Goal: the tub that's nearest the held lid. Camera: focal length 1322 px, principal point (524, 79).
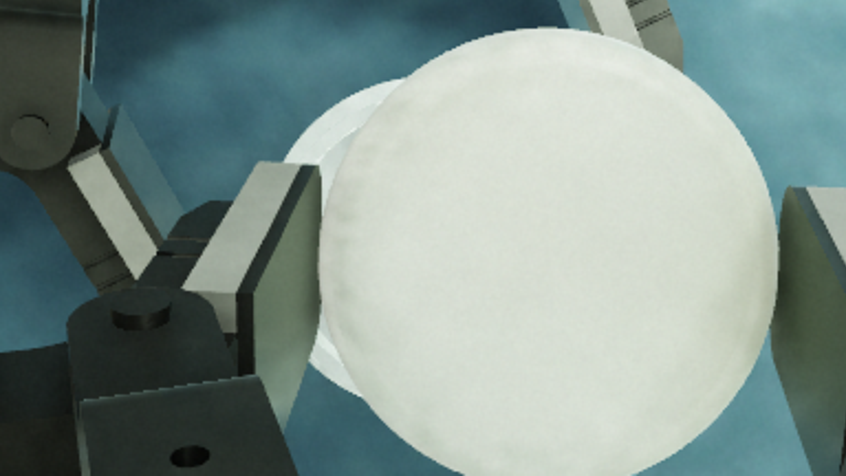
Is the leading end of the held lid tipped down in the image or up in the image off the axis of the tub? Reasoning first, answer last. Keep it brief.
Leading end at (546, 248)
10 mm back along its center line: (548, 263)
If it were straight, that would be at (553, 257)
The difference has a component of 6.2 px down in the image
At about 8.51 px/mm, that's 6.2 / 8.51 = 0.7 mm
Its back end leans asin(0.7 / 10) = 4° that way, so its leading end points up in the image
=> up
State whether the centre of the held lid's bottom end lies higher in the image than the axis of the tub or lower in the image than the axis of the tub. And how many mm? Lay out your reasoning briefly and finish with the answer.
Leading end at (546, 248), tub at (429, 249)
Gap along the axis ≈ 21.1 mm
Pushed straight on, it lands at (534, 233)
Its miss has a component of 15.1 px up in the image
Scale that way ≈ 7.11 px/mm
Offset = 15.1 / 7.11 = 2.1 mm
=> higher, 2.1 mm
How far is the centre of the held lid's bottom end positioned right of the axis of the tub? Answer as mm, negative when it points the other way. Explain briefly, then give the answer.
Leading end at (546, 248), tub at (429, 249)
Gap along the axis ≈ 21.1 mm
Pushed straight on, it lands at (534, 233)
Its miss has a component of 105.6 px right
Scale that way ≈ 7.09 px/mm
Offset = 105.6 / 7.09 = 14.9 mm
=> 14.9
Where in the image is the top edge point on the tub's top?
(429, 92)
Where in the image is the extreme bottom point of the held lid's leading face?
(546, 466)
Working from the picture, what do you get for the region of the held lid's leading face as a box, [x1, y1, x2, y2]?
[327, 29, 765, 465]
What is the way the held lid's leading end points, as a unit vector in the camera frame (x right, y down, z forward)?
[-0.01, -0.05, 1.00]
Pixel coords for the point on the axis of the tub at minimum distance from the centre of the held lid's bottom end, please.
(427, 266)
